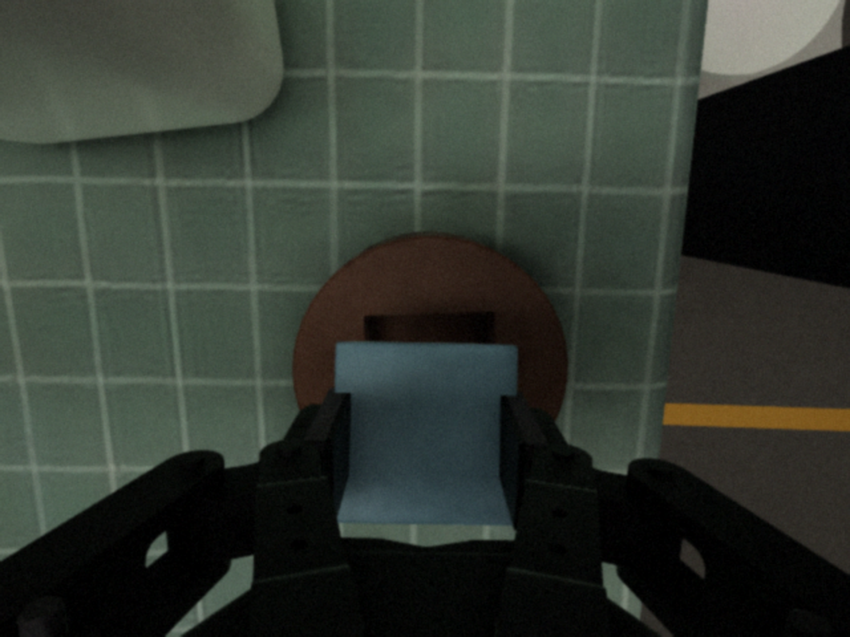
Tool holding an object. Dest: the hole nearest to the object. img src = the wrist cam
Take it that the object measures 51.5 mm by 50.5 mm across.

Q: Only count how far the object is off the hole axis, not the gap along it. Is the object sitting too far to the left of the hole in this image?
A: Yes

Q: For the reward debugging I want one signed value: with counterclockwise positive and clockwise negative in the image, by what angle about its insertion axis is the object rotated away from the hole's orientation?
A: -3.0°

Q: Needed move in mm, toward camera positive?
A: 2.4 mm

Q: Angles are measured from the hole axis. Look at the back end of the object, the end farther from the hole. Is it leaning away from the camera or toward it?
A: Toward it

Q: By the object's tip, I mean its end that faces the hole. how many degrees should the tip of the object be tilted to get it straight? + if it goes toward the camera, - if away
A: +14.7°

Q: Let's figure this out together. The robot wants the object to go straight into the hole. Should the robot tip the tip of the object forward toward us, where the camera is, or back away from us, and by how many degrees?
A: Forward toward us, 14.7 degrees.
